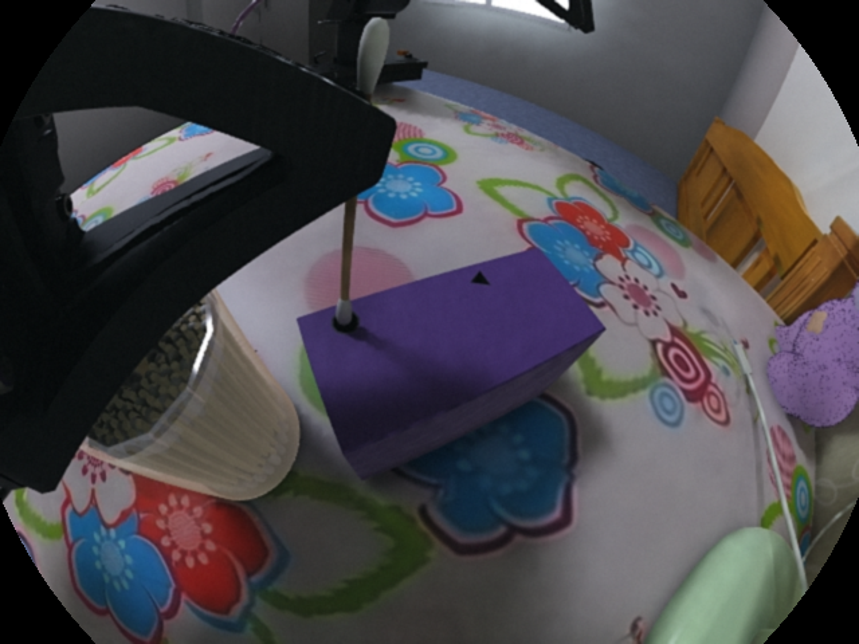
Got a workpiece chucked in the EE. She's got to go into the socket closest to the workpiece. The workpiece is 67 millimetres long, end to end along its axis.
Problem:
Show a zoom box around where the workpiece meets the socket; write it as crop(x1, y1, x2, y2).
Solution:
crop(270, 230, 410, 370)
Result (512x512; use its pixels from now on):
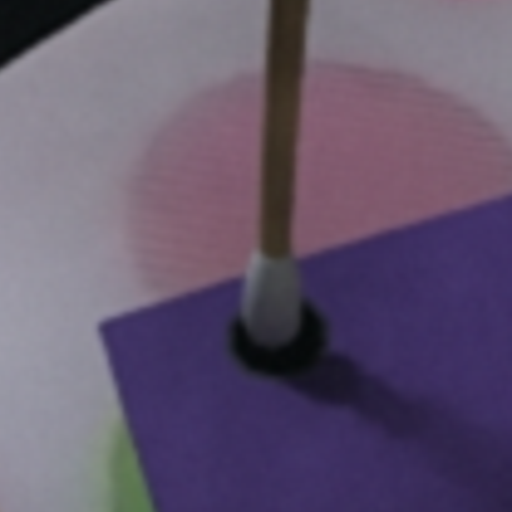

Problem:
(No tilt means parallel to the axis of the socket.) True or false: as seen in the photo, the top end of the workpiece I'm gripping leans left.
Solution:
False

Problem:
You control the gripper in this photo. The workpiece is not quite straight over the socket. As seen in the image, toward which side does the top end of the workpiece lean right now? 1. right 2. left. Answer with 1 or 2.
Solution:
1

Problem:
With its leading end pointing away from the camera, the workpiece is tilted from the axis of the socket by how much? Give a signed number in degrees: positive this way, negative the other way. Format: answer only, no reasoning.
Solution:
-3

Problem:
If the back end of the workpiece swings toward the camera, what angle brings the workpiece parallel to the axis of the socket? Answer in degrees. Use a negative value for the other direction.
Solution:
3

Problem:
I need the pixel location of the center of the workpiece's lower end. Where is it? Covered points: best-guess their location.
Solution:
(271, 340)

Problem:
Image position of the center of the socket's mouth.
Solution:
(277, 336)

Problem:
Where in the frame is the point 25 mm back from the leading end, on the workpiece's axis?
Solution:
(284, 56)

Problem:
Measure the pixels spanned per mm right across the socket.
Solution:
14.2

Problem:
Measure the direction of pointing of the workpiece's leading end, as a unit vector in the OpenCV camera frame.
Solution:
[-0.22, 0.62, 0.75]

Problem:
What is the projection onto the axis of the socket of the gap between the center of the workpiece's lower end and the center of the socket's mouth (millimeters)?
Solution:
0.5 mm

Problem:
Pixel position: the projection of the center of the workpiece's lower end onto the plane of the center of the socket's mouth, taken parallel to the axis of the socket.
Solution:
(272, 344)

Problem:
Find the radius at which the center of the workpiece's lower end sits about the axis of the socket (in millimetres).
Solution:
0.8 mm
